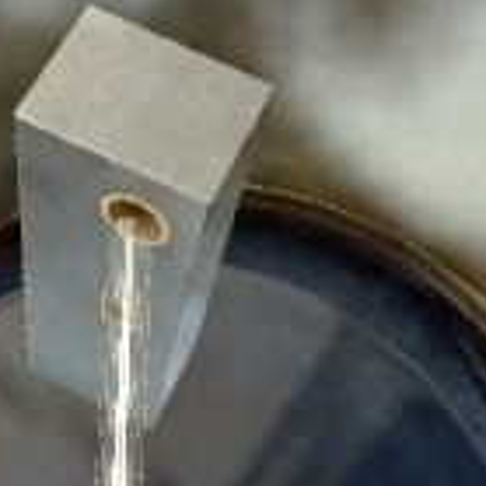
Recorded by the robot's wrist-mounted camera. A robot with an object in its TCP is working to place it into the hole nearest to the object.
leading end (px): x=130, y=227
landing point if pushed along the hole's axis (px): x=135, y=219
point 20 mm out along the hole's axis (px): x=86, y=304
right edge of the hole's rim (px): x=162, y=237

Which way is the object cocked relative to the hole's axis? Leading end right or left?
left
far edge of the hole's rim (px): x=127, y=234
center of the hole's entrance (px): x=134, y=220
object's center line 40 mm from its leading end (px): x=121, y=428
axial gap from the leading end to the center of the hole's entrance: 1.9 mm
